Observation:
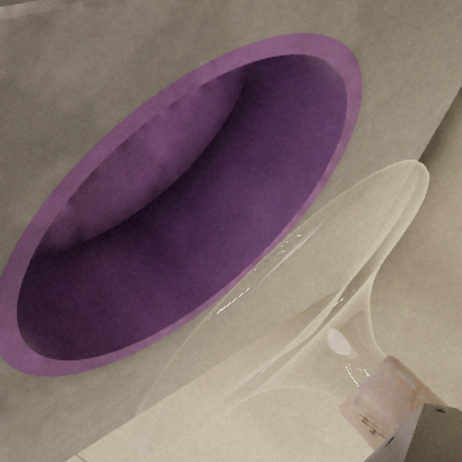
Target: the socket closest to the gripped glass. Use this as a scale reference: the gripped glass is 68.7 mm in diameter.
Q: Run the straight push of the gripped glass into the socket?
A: Not yet. Tilt the gripped glass's tail end 5 degrees toward the camera, pivoting on its leading end. Then push it straight in.
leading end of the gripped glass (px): (286, 303)
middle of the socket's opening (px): (201, 217)
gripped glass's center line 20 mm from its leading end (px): (366, 383)
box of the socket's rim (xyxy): [17, 54, 346, 360]
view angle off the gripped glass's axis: 79 degrees
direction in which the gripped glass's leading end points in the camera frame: [-0.72, -0.69, 0.11]
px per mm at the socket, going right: 5.6
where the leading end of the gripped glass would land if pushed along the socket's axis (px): (201, 217)
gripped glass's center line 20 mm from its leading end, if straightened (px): (365, 384)
